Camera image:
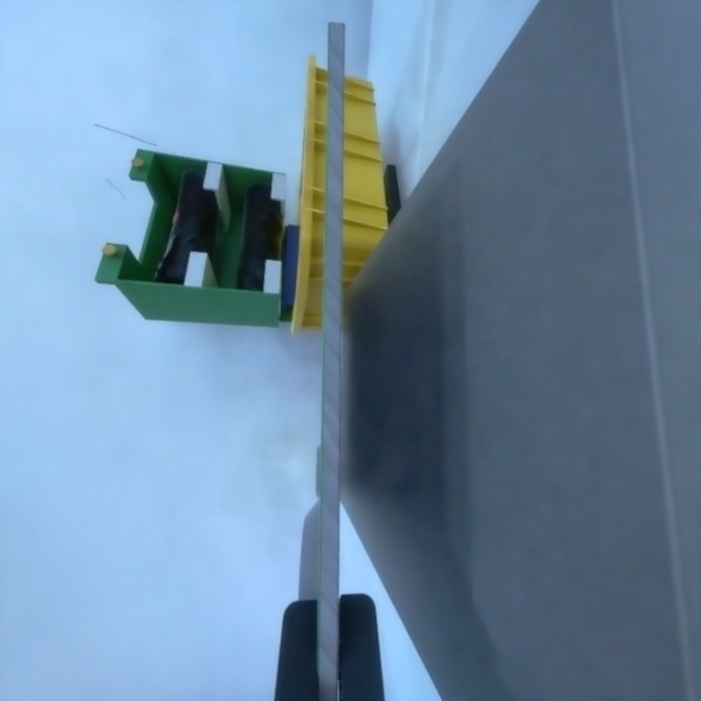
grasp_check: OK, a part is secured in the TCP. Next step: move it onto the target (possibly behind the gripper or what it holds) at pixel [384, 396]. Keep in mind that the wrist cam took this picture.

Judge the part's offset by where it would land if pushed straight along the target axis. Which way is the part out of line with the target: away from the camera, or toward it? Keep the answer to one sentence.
It is out of line away from the camera.
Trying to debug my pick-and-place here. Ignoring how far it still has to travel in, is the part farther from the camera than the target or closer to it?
Farther
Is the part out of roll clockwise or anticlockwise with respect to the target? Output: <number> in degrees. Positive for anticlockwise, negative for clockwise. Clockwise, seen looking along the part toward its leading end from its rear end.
-0.8
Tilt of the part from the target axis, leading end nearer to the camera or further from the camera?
nearer
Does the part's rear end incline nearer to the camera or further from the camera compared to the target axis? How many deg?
further, 8.8 degrees
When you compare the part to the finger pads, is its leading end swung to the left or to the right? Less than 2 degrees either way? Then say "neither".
right
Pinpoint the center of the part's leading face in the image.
(333, 389)
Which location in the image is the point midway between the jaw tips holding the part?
(330, 614)
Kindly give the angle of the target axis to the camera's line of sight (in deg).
70.7 degrees
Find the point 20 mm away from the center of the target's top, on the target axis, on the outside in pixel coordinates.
(348, 395)
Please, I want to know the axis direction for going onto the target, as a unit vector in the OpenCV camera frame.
[0.97, 0.05, 0.22]
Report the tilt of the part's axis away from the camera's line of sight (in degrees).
89.2 degrees
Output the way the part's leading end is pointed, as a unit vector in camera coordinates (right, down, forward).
[1.00, 0.01, 0.07]
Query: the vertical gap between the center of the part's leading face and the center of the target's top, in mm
26 mm
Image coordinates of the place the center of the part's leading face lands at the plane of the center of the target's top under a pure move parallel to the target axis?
(376, 389)
